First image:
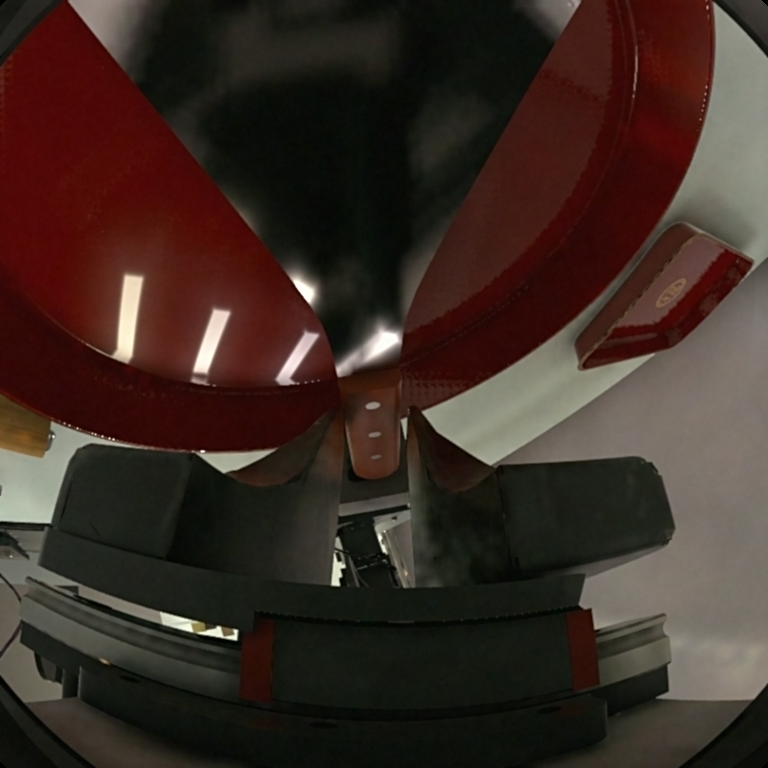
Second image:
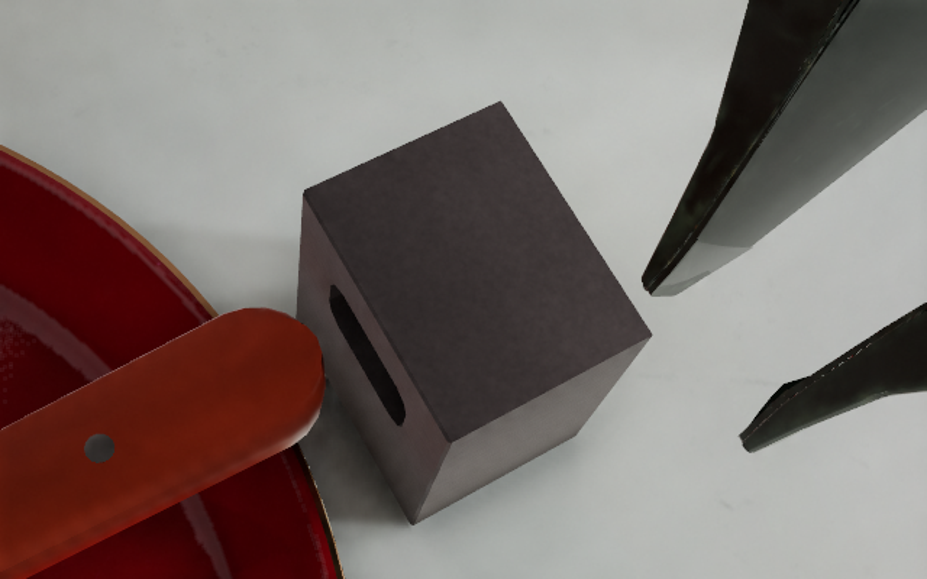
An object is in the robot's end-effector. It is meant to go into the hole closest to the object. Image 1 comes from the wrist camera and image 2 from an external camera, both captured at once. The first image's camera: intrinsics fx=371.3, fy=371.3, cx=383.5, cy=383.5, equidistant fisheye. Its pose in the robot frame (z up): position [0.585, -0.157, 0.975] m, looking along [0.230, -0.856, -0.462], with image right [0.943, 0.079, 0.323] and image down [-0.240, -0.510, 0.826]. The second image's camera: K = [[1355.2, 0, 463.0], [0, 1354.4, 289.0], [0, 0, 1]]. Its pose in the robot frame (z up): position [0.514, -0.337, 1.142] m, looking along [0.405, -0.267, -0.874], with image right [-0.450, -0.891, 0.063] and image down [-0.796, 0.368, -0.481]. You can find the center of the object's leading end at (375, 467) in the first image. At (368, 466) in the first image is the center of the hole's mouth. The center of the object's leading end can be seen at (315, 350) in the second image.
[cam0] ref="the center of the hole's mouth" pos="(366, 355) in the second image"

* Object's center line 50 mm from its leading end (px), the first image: (373, 437)
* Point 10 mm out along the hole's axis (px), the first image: (367, 461)
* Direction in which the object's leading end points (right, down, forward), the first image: [0.00, 0.49, 0.87]
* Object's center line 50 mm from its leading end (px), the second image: (65, 477)
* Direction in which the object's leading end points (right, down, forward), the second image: [0.85, -0.44, 0.30]
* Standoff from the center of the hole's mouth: 8.8 mm
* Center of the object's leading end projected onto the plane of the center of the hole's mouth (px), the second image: (356, 330)
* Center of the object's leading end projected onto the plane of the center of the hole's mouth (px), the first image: (376, 470)
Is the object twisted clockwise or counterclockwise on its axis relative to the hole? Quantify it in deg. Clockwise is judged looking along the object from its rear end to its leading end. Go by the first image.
Clockwise, 2°
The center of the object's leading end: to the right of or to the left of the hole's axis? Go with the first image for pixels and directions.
Right
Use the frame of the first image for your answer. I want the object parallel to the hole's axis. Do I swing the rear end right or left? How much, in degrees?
Right, 1°
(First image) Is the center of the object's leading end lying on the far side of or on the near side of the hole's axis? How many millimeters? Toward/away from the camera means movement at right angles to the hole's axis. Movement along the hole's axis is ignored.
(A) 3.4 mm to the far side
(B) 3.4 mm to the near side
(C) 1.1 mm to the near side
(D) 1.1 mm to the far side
B
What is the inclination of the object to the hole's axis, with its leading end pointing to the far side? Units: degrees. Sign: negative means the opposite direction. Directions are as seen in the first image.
0
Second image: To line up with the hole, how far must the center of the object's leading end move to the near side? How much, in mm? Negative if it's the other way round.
-2.6
